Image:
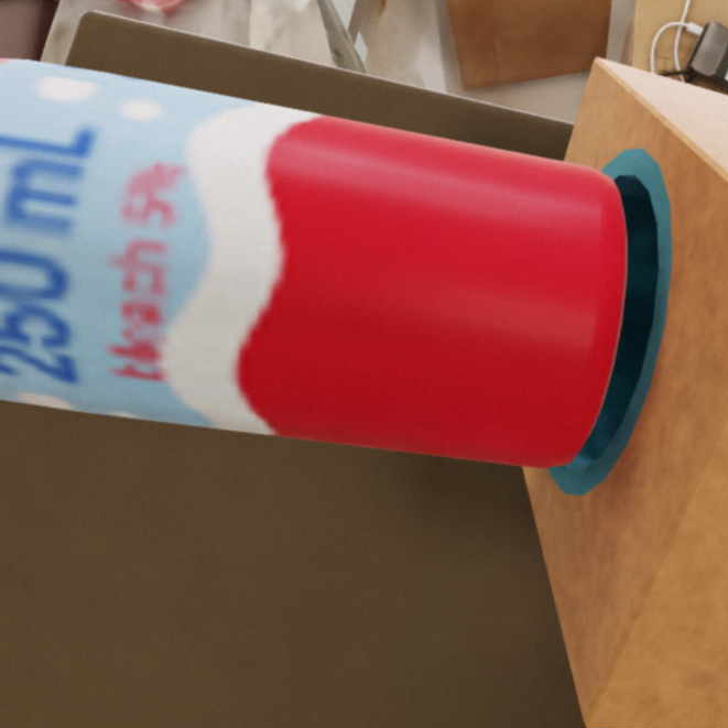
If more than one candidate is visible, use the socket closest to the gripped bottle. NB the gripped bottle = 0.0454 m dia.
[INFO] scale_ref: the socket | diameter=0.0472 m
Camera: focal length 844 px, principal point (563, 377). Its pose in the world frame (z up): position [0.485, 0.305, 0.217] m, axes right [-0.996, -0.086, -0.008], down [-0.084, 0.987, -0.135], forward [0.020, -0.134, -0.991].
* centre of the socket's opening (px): (593, 322)
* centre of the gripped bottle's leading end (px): (591, 323)
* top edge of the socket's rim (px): (622, 174)
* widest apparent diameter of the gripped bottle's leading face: 290 px
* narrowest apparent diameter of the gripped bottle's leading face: 62 px
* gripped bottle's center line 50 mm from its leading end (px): (251, 270)
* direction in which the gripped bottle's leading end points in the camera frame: [0.97, 0.14, 0.19]
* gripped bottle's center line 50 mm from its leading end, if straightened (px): (247, 258)
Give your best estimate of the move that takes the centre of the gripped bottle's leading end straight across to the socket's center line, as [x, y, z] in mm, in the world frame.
[1.9, -1.7, -5.6]
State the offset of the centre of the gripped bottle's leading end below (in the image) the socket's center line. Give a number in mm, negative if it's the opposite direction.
0.3
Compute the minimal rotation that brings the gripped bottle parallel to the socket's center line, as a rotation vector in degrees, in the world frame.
[0, -7, 0]
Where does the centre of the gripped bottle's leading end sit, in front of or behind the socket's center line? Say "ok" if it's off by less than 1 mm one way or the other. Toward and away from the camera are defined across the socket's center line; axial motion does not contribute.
in front
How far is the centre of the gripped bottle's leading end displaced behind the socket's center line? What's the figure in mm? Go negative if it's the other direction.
-6.1
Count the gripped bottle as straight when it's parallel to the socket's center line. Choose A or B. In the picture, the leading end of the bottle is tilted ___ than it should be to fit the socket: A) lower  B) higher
B
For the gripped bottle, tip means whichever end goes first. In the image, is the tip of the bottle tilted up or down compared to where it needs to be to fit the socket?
up
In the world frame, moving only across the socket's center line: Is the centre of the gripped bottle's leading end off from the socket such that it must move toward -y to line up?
yes
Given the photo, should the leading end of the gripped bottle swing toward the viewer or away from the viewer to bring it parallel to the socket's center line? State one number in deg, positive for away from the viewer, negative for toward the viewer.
7
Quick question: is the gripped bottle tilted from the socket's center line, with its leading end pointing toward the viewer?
yes
